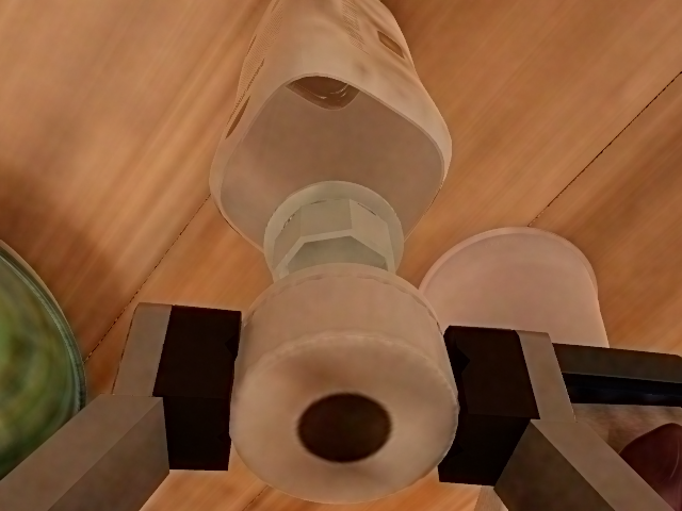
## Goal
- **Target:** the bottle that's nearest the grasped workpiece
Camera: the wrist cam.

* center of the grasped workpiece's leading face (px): (340, 347)
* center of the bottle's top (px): (336, 284)
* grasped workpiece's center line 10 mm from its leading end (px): (342, 391)
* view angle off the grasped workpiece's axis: 38.3°
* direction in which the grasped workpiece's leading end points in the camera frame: [-0.04, -0.51, 0.86]
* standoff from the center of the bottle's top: 31.9 mm
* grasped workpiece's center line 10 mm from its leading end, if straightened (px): (342, 391)
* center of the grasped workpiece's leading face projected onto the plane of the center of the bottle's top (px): (334, 246)

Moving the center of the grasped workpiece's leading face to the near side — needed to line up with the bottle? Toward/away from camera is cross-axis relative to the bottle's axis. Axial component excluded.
no

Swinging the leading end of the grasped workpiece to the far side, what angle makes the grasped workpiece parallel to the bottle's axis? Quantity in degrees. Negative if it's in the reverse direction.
0.2

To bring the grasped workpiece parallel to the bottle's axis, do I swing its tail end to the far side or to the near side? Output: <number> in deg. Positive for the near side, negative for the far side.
0.2
